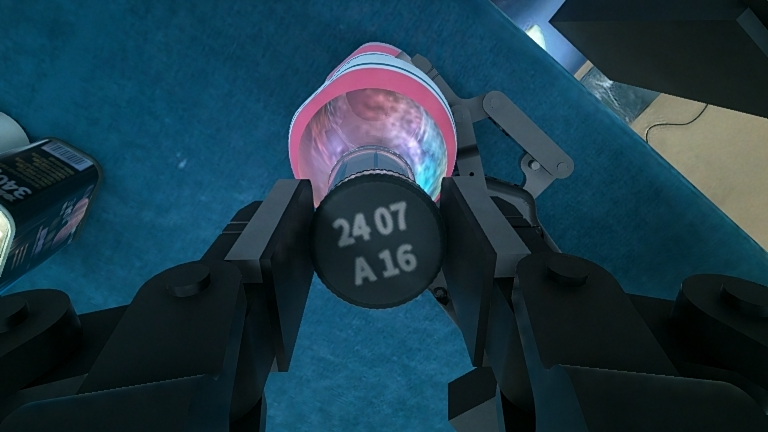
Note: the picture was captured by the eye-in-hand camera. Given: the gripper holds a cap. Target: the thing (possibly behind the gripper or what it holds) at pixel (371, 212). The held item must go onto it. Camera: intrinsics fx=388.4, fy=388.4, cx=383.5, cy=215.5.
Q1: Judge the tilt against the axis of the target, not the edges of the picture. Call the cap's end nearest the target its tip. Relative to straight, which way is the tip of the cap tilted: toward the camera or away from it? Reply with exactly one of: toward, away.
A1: away

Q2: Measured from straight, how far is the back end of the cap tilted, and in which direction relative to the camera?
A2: 18°, toward the camera

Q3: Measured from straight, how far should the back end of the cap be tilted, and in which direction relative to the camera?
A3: 18°, away from the camera

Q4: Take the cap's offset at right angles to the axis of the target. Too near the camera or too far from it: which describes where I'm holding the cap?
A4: Too far from it.

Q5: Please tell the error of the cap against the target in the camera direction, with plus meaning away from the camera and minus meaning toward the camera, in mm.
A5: +2.0 mm

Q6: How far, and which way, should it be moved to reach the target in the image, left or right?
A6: 1.6 mm left

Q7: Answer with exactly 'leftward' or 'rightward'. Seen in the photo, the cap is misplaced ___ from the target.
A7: rightward

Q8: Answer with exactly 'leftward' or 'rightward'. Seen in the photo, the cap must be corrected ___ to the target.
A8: leftward
